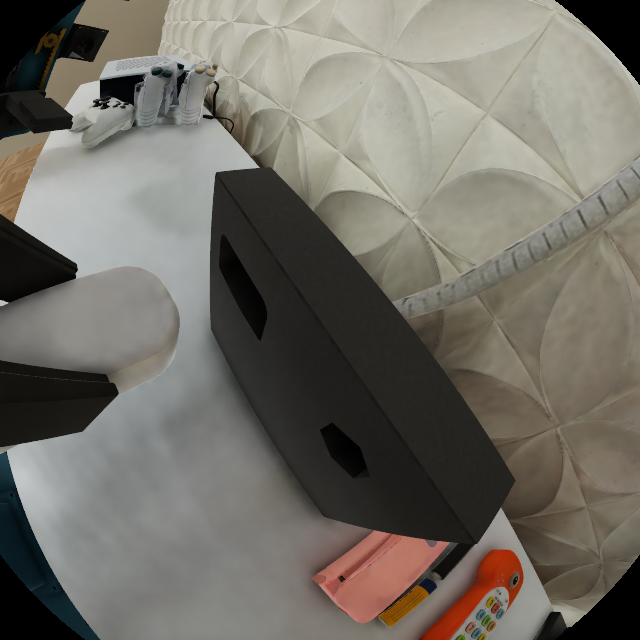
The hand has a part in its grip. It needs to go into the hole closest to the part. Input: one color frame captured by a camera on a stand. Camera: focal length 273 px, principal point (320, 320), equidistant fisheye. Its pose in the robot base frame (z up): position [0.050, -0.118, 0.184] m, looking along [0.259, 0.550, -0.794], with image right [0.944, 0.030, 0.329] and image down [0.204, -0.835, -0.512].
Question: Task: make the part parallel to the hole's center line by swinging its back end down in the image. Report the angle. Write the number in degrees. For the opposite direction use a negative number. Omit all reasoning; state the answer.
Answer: 1

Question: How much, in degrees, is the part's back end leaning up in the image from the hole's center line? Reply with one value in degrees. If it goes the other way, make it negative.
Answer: 1

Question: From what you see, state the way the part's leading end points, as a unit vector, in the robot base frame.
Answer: [0.70, 0.68, -0.22]

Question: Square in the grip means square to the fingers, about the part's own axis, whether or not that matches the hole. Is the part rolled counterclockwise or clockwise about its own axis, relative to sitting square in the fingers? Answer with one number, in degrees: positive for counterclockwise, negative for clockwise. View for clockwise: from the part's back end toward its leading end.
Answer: 1

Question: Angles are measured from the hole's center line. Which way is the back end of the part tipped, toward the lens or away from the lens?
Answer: Toward the lens

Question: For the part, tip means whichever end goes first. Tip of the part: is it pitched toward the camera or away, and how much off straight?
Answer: Away, 15°

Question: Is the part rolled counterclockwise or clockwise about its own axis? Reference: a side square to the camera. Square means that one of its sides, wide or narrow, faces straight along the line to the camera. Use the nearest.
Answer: Counterclockwise

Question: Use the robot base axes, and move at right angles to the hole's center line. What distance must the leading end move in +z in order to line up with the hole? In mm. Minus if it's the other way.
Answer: 0

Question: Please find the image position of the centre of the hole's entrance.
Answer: (239, 285)

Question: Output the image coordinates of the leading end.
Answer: (169, 307)

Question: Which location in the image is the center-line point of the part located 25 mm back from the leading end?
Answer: (110, 328)

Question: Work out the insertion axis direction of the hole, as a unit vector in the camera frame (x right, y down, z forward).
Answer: [0.78, -0.33, 0.53]

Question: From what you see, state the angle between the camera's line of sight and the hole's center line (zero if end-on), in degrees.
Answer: 71

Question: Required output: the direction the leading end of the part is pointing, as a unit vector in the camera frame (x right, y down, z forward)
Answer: [0.61, -0.31, 0.73]

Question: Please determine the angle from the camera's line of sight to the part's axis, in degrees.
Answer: 71

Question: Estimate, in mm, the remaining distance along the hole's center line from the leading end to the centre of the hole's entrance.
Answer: 31 mm

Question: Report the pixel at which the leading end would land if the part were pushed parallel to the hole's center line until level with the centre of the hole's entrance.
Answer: (238, 284)

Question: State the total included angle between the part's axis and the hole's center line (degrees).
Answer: 15
